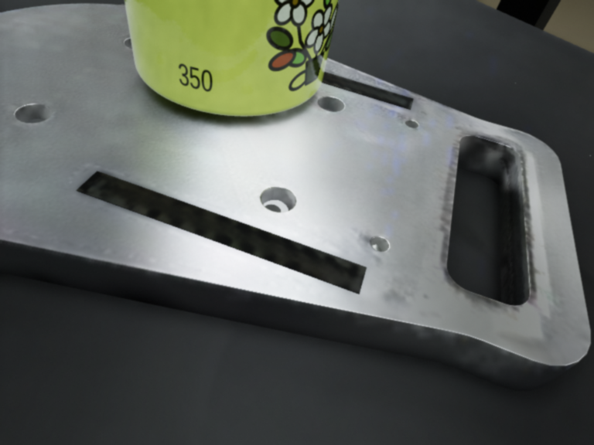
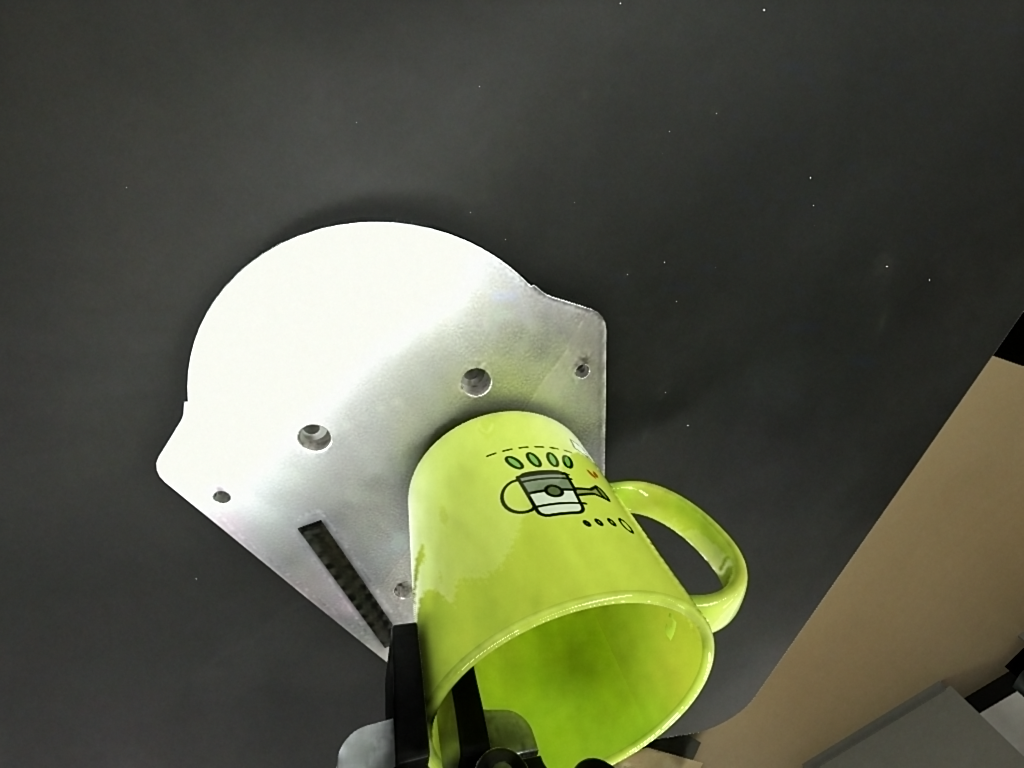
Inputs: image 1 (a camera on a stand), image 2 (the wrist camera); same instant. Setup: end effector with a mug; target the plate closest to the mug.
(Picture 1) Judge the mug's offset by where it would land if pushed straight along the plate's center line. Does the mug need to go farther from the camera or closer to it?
Closer to the camera, by 32.6 mm.
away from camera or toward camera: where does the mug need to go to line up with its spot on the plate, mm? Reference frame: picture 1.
toward camera, 32.6 mm
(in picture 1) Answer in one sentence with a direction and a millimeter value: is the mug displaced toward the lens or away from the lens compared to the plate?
It is displaced 32.6 mm away from the lens.
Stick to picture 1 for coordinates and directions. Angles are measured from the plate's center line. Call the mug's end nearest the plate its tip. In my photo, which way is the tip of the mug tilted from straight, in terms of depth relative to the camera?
Toward the camera
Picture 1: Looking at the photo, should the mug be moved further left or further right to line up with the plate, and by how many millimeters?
Further right, 1.4 mm
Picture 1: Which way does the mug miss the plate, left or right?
left
